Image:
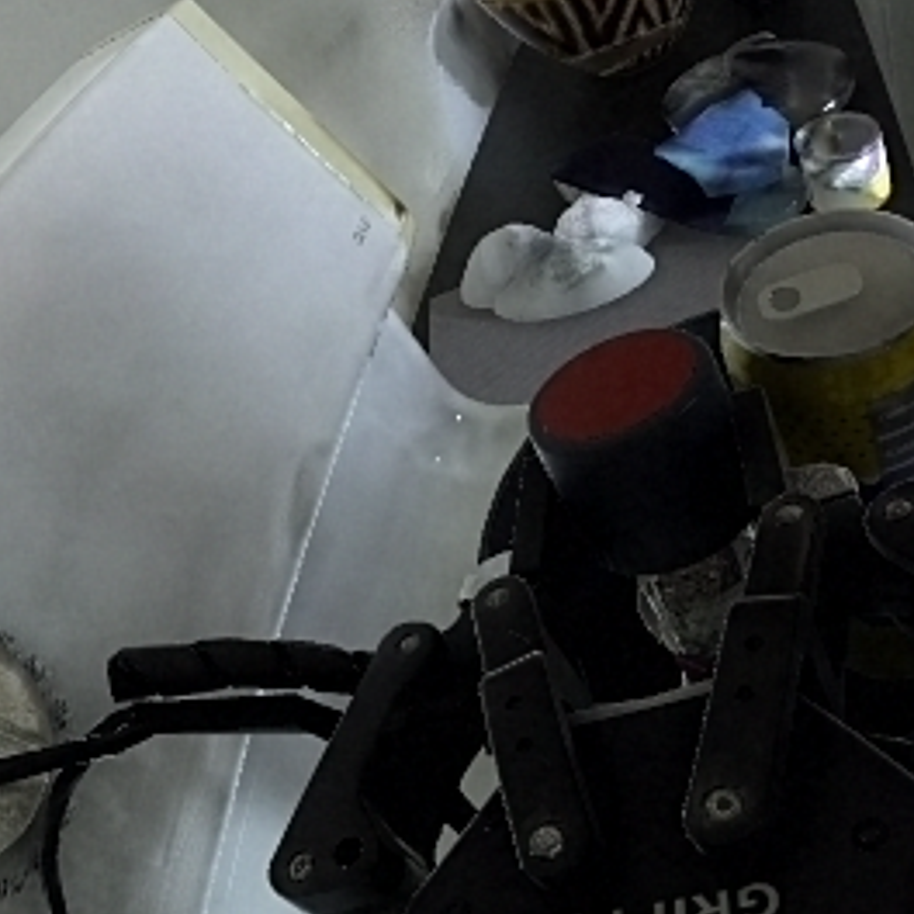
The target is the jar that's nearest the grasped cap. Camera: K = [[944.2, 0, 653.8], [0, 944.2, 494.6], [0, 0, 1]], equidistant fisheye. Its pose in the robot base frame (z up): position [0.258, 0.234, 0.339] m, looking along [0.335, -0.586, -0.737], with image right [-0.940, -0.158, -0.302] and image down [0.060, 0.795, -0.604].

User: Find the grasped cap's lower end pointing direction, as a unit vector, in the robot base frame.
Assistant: [-0.08, 0.15, -0.99]

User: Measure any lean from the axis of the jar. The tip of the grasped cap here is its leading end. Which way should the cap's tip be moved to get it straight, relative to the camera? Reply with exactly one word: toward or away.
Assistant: away

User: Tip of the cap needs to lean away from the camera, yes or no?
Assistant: Yes

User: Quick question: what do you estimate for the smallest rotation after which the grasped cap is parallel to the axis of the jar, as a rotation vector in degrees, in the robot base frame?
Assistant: [-9, -5, 0]
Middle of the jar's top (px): (699, 552)
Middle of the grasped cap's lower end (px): (671, 502)
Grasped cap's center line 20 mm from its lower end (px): (639, 434)
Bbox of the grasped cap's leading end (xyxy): [580, 436, 767, 577]
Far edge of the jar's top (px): (677, 505)
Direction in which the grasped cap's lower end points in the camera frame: [0.35, 0.71, 0.61]
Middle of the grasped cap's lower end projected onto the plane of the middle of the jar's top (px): (700, 562)
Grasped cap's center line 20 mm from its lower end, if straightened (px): (643, 444)
